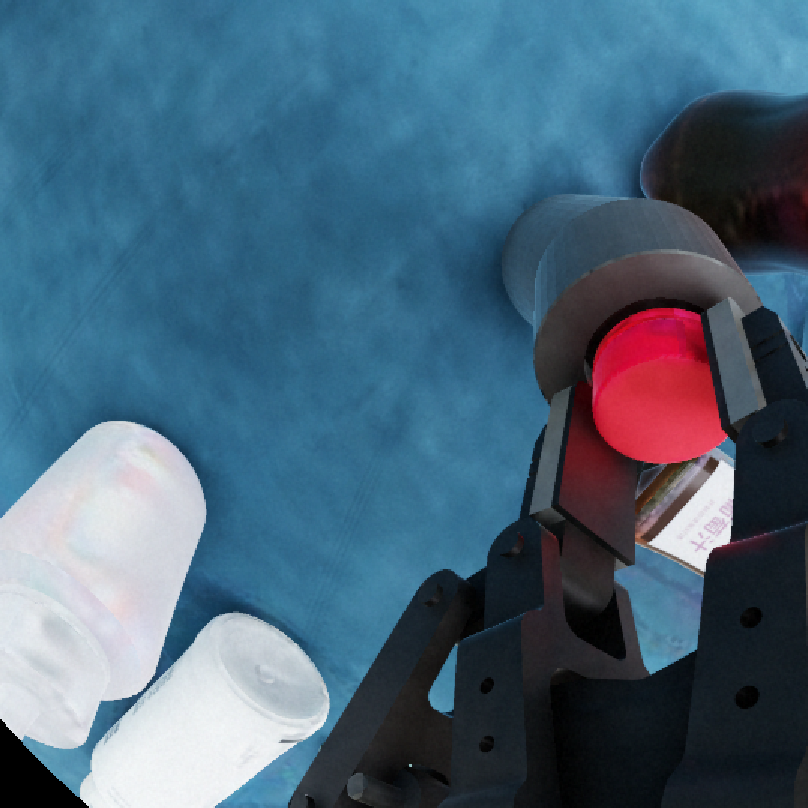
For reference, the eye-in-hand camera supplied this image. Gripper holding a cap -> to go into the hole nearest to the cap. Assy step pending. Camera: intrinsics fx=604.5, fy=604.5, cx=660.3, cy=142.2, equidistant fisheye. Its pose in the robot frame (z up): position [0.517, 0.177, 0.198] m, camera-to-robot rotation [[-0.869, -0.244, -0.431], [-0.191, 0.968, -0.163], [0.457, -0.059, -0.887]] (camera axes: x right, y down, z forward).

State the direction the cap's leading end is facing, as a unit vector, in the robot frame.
[-0.30, -0.41, -0.86]

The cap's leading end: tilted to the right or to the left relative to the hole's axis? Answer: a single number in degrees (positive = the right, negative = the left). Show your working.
Leading end at (664, 366)
10 mm back along its center line: (667, 395)
If it were straight, that would be at (673, 393)
The difference has a component of 6.5 px to the left
At about 4.85 px/mm, that's 6.5 / 4.85 = 1.3 mm
Its back end leans asin(1.3 / 10) = 7° that way, so its leading end points to the right
Answer: +7

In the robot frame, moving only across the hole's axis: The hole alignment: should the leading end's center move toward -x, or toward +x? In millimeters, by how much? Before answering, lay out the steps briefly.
Move to the right ≈ -1.5 mm, along [-0.81, -0.47, 0.36]
Move away from the viewer ≈ -0.3 mm, along [-0.56, 0.81, -0.19]
x: -1.5 × -0.81 + -0.3 × -0.56 = 1.4 mm
Answer: 1.4 mm +x

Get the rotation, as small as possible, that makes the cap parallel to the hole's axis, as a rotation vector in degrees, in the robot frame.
[4, -6, 2]
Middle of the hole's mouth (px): (655, 359)
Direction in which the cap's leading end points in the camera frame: [-0.05, -0.27, 0.96]
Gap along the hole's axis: 3.2 mm
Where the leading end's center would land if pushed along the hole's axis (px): (662, 358)
